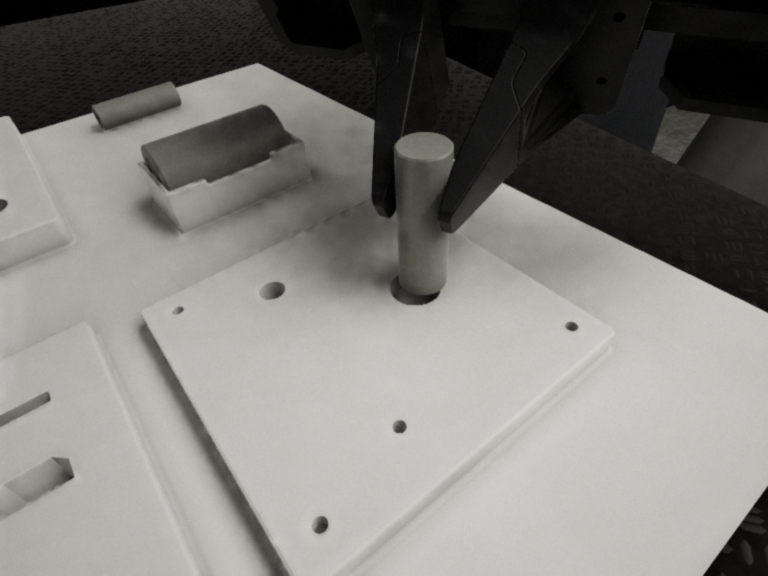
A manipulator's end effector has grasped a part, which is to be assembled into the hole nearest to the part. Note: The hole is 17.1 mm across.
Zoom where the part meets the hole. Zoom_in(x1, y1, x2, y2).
zoom_in(320, 60, 560, 300)
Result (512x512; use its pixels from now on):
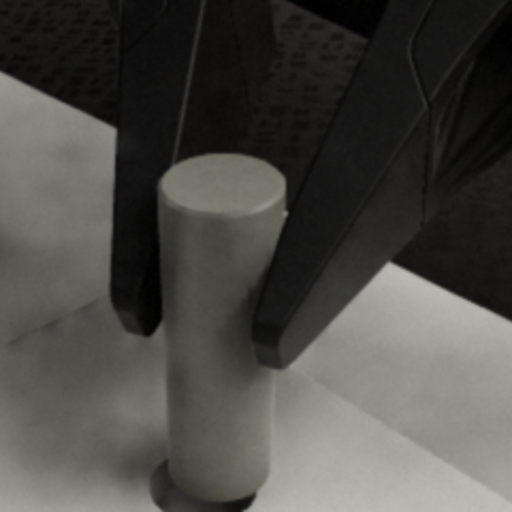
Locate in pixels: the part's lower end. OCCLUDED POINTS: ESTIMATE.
(219,468)
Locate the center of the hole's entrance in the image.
(203,484)
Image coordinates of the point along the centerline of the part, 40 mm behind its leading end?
(221,248)
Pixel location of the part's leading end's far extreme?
(218,434)
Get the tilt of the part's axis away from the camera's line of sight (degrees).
46°
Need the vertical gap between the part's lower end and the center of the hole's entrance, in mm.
1 mm
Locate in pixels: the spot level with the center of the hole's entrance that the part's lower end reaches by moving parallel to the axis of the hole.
(219,474)
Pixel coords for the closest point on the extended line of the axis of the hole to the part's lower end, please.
(203,477)
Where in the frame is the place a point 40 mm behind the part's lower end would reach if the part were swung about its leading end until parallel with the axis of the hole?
(214,244)
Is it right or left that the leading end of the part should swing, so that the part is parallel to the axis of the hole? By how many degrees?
Right, 1°
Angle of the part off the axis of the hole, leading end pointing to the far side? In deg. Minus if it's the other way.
1
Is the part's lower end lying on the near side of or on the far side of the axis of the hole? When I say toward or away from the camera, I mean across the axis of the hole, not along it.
Far side
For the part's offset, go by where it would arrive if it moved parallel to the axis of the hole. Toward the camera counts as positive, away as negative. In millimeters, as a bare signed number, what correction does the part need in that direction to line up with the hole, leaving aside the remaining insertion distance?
2
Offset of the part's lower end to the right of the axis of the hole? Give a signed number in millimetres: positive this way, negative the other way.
3
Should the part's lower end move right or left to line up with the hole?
Left
